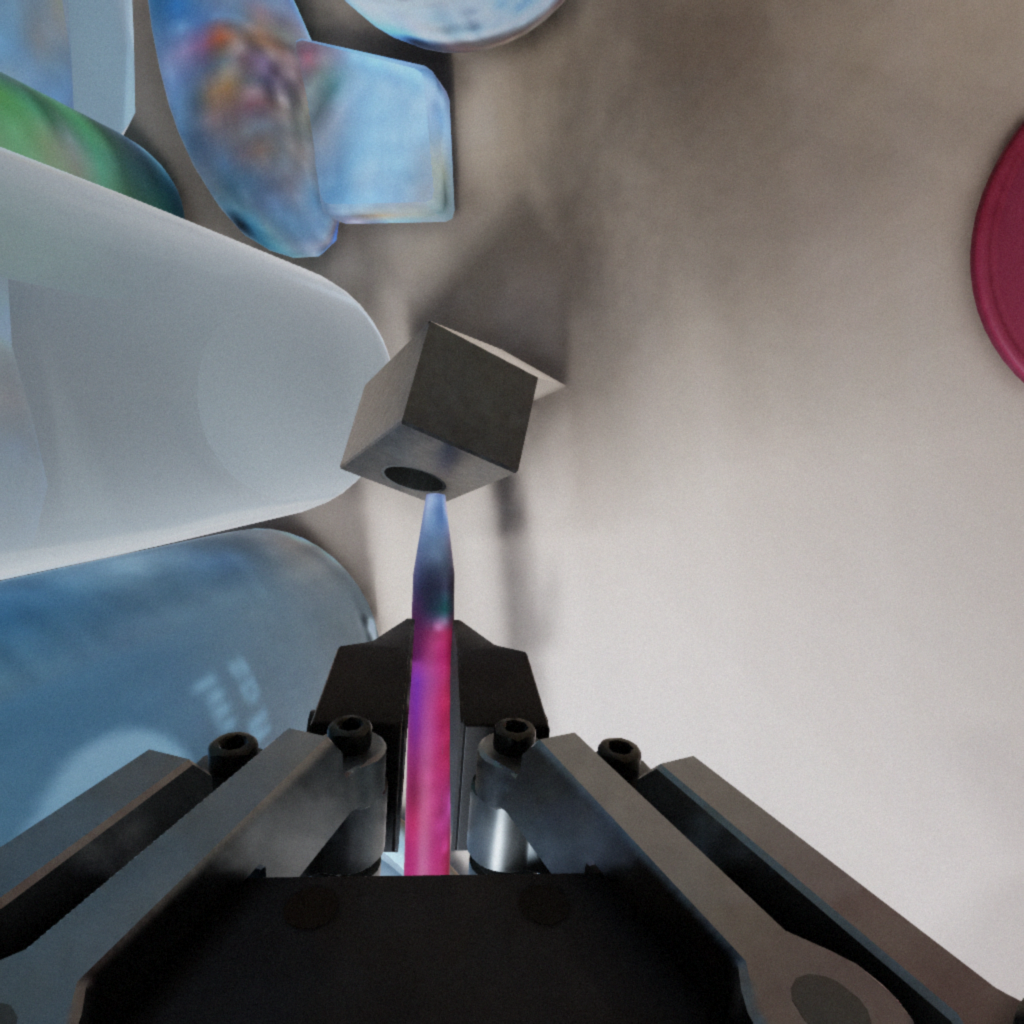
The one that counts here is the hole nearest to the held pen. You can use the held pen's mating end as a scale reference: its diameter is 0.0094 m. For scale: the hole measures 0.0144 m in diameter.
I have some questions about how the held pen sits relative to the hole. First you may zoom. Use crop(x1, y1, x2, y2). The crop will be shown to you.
crop(370, 440, 580, 650)
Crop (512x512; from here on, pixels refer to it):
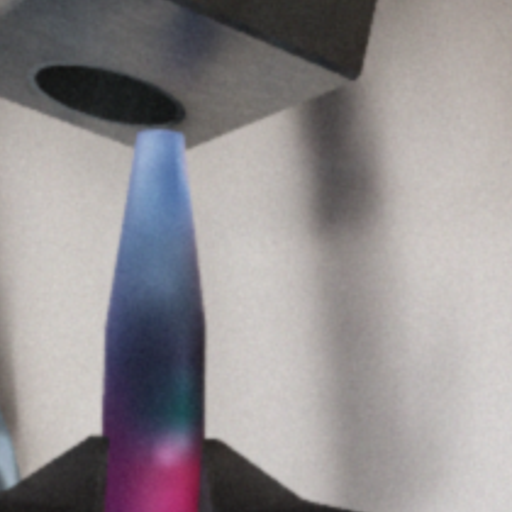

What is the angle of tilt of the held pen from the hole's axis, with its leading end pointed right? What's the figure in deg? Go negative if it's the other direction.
-13

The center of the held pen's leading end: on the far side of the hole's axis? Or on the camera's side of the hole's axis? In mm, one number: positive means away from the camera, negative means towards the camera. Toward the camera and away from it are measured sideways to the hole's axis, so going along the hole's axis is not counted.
-5

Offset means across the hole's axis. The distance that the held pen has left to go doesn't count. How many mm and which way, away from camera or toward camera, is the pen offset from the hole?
5 mm toward the camera.

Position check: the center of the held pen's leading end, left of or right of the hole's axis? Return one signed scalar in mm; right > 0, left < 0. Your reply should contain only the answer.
6

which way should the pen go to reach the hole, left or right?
left

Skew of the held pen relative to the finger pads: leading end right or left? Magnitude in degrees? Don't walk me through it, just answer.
2° left

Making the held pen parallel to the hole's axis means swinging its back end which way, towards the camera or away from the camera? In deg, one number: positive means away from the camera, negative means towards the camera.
-10
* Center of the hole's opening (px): (106, 96)
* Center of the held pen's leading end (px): (160, 133)
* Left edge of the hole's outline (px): (34, 77)
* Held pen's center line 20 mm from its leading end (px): (155, 343)
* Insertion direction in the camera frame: [0.20, -0.93, 0.31]
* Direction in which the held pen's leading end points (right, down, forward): [0.01, -0.99, 0.12]
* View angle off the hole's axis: 71°
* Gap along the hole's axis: 4 mm
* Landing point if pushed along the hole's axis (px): (169, 96)
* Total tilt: 16°
